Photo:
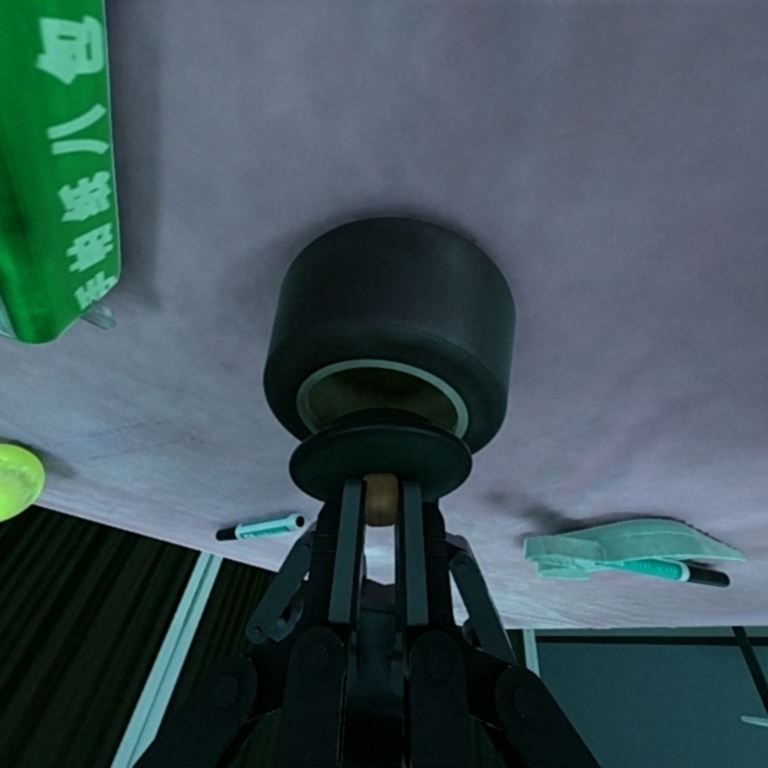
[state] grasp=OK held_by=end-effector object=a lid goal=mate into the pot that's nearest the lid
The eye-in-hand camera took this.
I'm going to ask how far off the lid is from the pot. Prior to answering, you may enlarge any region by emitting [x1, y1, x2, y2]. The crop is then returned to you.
[190, 280, 480, 570]
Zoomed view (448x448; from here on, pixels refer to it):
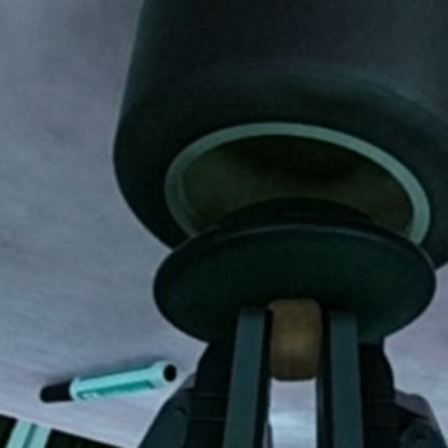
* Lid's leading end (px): (294, 249)
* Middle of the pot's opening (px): (294, 215)
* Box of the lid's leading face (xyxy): [202, 195, 384, 291]
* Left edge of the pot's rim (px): (177, 197)
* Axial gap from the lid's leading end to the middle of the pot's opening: 5.5 mm
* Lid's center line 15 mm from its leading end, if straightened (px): (285, 310)
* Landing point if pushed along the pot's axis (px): (296, 229)

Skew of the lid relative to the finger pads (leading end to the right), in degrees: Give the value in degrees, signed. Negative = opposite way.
-3

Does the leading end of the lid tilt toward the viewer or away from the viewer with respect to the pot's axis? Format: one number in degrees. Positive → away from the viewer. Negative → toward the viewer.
1

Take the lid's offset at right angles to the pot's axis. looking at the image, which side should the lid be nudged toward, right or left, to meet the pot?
left

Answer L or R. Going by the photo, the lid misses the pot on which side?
R

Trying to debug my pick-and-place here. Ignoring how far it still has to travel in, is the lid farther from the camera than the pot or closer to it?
Farther

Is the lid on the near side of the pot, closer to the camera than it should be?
No
